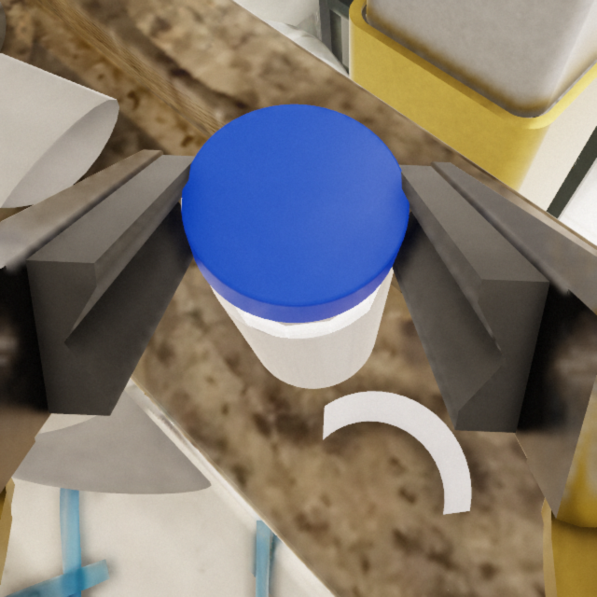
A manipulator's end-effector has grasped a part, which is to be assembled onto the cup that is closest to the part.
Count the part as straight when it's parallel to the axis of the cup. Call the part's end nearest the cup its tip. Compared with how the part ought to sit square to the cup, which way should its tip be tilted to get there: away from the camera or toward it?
Toward it
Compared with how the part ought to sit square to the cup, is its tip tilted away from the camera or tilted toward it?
Away from the camera
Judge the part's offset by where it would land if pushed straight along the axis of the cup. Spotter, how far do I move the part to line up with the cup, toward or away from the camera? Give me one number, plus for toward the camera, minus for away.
+1.7 mm
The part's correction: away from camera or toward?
Toward the camera.
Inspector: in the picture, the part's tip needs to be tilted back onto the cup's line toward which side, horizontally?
Right
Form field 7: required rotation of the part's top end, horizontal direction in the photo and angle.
Left, 5°
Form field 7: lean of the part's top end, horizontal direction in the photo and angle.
Right, 5°
